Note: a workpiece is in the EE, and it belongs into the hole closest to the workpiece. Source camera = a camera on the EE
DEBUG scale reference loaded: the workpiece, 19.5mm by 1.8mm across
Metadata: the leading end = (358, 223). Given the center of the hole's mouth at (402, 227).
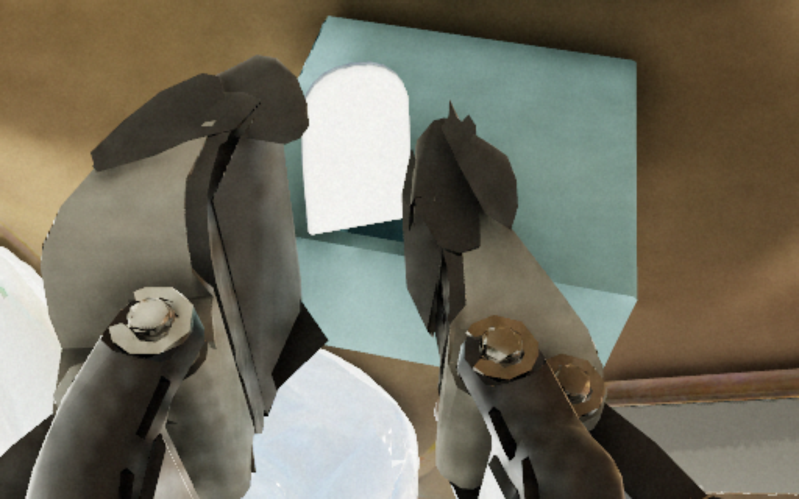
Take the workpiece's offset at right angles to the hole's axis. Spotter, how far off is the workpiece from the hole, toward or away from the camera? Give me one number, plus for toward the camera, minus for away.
+0.7 mm

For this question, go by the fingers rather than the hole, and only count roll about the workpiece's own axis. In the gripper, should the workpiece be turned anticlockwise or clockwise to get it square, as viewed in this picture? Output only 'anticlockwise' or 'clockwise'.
clockwise

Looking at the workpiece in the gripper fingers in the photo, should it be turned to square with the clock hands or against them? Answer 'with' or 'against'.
with

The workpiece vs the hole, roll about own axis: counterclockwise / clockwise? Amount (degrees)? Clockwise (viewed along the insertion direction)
26 degrees counterclockwise

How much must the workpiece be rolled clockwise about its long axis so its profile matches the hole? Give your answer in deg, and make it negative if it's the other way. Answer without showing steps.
26

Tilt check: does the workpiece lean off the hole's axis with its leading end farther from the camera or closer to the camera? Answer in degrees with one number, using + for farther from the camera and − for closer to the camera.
-1

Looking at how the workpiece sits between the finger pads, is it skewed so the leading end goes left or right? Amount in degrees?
1 degree left

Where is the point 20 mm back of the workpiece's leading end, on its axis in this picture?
(356, 146)

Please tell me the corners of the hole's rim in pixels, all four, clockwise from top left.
(344, 202), (468, 223), (462, 252), (334, 230)

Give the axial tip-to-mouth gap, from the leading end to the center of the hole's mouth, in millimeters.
1.6

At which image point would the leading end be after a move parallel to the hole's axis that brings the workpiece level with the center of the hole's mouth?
(358, 228)
